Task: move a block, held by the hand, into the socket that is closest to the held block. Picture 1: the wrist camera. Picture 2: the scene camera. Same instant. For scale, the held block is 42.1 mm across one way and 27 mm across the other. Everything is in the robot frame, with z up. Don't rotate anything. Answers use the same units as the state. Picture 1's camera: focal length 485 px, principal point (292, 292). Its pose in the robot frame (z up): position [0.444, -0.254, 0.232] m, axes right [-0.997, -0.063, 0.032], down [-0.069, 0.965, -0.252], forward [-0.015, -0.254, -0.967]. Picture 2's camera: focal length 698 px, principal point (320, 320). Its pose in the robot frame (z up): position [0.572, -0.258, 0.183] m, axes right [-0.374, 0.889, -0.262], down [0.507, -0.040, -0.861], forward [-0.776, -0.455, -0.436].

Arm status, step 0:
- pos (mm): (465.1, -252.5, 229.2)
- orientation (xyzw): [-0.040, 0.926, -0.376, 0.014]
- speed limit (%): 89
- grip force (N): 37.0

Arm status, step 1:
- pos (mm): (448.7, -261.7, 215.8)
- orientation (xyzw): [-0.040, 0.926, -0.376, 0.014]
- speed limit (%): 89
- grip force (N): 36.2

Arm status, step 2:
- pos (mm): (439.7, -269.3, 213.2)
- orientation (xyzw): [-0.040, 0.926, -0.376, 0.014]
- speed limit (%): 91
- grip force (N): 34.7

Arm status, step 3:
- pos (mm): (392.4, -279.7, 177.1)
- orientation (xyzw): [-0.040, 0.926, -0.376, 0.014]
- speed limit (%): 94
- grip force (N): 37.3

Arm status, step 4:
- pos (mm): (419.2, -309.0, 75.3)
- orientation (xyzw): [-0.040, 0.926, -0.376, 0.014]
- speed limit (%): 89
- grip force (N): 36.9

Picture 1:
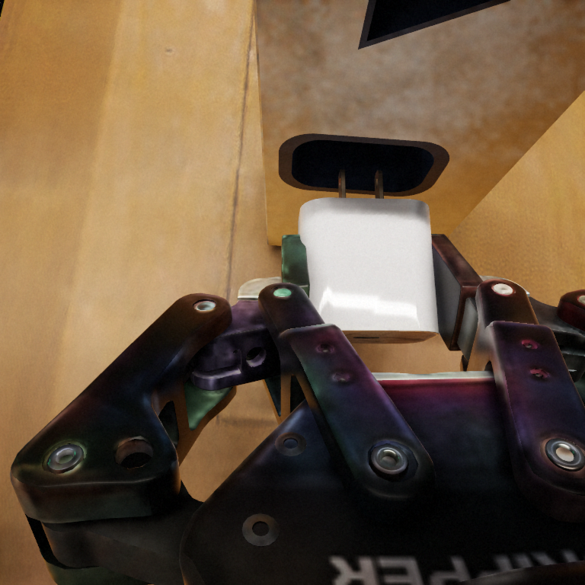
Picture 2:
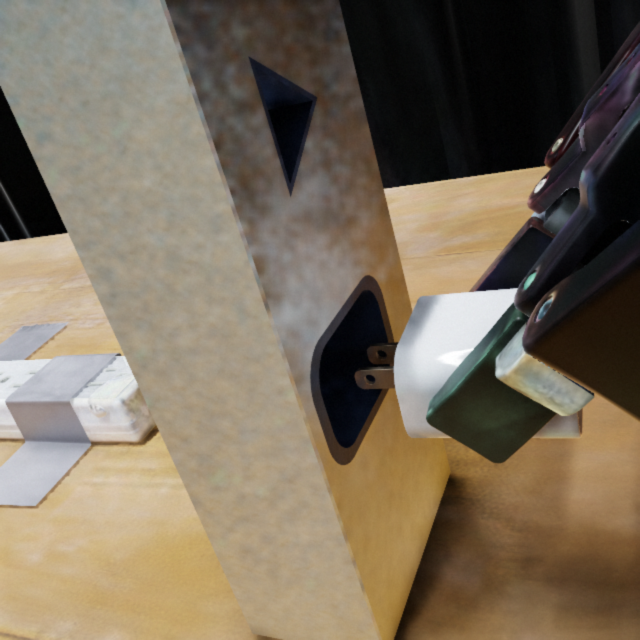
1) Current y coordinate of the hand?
-309.0
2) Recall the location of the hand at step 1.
(448.7, -261.7, 215.8)
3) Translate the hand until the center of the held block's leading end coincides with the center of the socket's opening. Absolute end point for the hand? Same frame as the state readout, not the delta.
(419.3, -310.0, 75.7)
